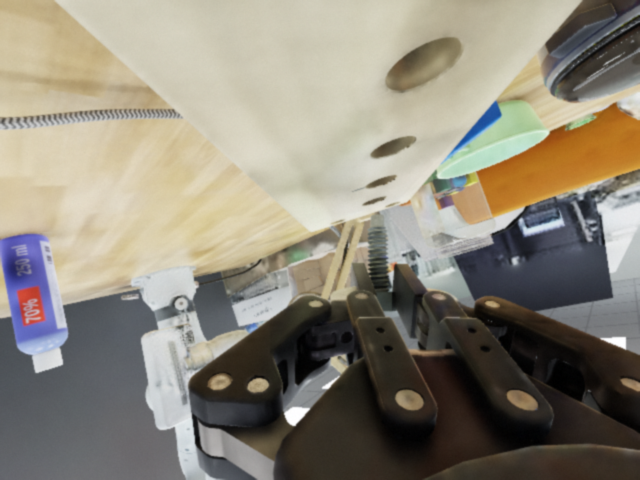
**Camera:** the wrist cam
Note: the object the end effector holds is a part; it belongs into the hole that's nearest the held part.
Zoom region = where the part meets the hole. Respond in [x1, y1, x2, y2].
[320, 170, 430, 280]
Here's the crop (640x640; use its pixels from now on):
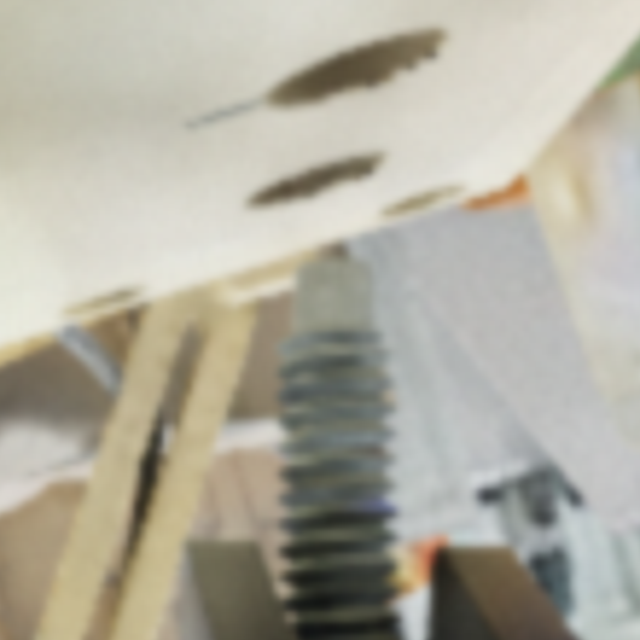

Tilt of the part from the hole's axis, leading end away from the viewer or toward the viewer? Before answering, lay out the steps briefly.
If it were straight, the part would be seen about 83° from end-on
It's seen about 76° from end-on
Its back end leans 83 - 76 = 7° toward the viewer, so its leading end points away from the viewer
Answer: Away

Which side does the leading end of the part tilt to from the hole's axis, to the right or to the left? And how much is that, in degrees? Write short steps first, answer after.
Leading end at (333, 265)
30 mm back along its center line: (340, 583)
If it were straight, that would be at (433, 570)
The difference has a component of 91.6 px to the left
At about 10.98 px/mm, that's 91.6 / 10.98 = 8.3 mm
Its back end leans asin(8.3 / 30) = 16° that way, so its leading end points to the right
Answer: 16° right

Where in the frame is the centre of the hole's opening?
(316, 181)

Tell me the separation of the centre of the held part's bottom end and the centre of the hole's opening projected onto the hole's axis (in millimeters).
8.1

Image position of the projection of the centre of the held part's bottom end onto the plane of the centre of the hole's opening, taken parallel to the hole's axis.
(307, 184)
